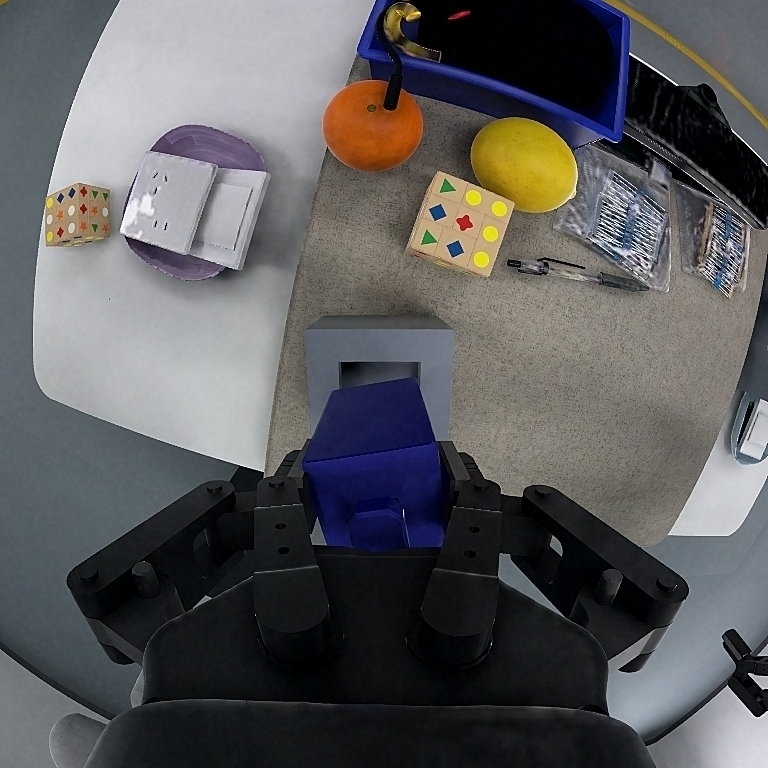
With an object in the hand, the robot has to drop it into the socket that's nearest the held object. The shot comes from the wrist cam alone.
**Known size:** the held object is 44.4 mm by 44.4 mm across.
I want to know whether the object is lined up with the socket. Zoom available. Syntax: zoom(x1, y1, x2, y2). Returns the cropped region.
zoom(220, 310, 490, 580)
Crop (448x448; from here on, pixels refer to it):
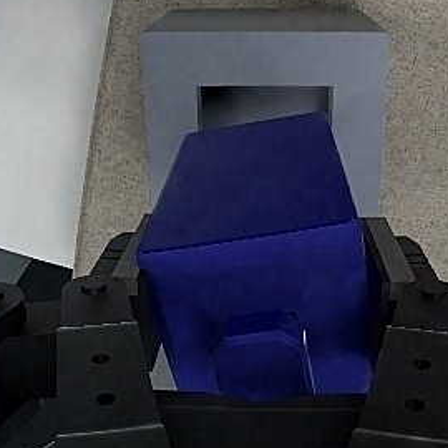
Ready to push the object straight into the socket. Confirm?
Not yet. Turn the object 10° clockwise, as seen from its tail end. Then push it straight in.
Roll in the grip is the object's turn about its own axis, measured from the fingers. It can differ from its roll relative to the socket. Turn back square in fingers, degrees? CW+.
+11°
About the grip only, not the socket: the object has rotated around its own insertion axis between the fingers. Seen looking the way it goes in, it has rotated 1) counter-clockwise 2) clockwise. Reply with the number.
1
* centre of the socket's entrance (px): [264, 150]
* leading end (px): [267, 187]
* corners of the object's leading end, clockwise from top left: [183, 132], [326, 108], [345, 237], [213, 258]
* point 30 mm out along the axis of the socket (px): [264, 181]
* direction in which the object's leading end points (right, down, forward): [0.00, -0.29, 0.96]
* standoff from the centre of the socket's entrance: 34.6 mm
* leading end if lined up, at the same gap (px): [264, 186]
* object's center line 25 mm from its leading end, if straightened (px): [267, 221]
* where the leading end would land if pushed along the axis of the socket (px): [266, 151]
